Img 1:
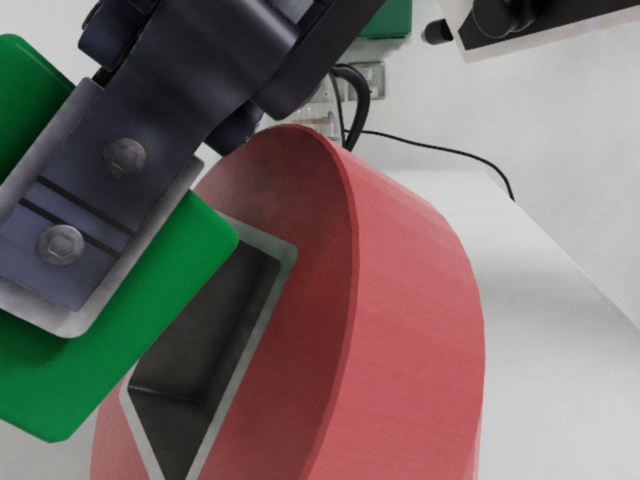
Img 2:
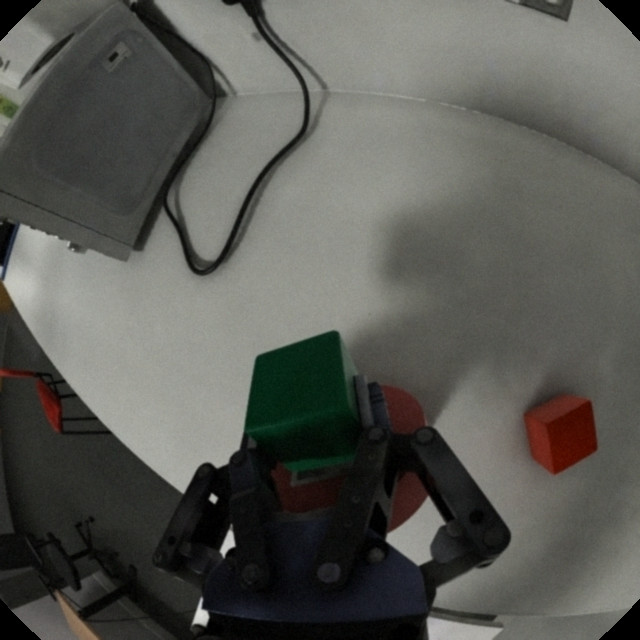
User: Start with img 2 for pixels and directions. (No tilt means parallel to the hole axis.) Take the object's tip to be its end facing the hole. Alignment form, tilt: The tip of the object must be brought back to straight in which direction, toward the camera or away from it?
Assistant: The tip must be brought back 18° toward the camera.
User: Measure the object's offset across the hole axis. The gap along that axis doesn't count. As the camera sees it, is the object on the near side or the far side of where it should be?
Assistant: the near side
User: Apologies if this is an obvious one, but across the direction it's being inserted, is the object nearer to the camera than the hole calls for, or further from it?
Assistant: nearer
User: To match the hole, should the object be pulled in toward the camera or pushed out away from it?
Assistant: Pushed out
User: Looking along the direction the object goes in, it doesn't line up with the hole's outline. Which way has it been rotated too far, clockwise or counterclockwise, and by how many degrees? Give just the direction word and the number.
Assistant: clockwise 2
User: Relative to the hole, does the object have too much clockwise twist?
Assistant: Yes.
